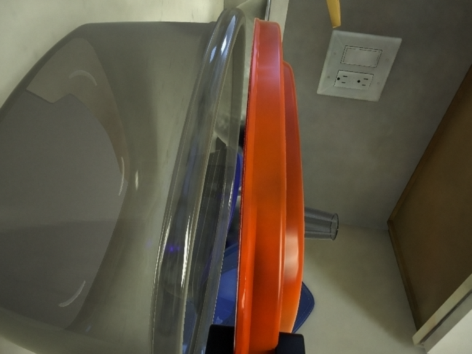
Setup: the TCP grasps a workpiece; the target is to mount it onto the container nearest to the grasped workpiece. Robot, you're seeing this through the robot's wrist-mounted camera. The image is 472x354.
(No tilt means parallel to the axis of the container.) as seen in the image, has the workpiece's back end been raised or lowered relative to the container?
it's been raised.
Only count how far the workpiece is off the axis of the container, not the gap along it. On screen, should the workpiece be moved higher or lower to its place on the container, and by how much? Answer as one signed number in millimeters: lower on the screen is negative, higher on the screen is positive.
-1 mm
